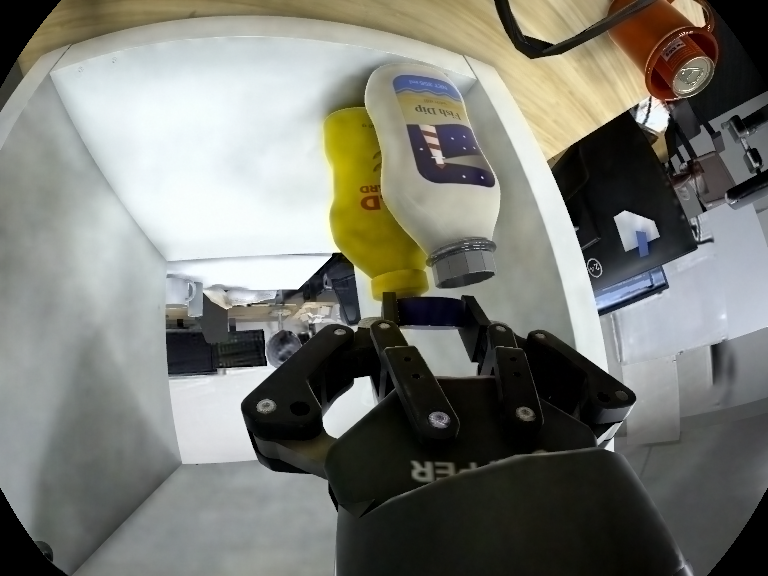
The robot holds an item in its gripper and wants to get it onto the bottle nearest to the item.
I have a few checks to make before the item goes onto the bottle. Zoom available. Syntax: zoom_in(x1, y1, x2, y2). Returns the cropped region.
zoom_in(350, 180, 590, 420)
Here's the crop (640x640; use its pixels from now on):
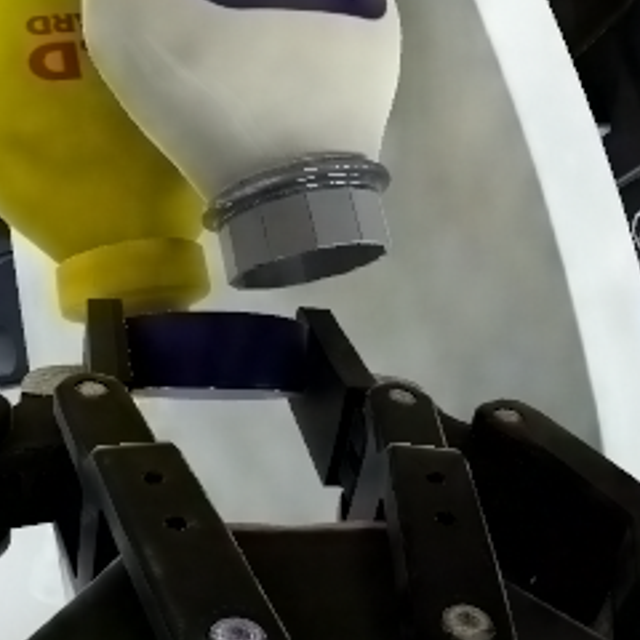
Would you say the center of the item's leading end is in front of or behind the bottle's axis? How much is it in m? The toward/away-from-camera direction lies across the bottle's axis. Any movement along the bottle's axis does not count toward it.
Can't tell exactly from this view: somewhere between 0.000 m and 0.011 m behind. A closer look or another angle would help.
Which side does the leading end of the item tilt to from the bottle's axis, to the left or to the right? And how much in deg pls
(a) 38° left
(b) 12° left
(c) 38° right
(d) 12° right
d
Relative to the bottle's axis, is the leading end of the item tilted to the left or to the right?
Right
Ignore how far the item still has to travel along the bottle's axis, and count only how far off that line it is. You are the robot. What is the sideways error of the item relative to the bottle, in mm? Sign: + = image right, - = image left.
-23 mm
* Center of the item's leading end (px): [211, 326]
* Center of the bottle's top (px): [311, 267]
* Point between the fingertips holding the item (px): [204, 342]
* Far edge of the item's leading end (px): [219, 339]
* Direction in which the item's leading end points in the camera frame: [0.04, -0.98, 0.19]
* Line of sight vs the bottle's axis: 78°
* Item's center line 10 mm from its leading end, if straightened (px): [219, 373]
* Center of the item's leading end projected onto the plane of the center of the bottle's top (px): [205, 295]
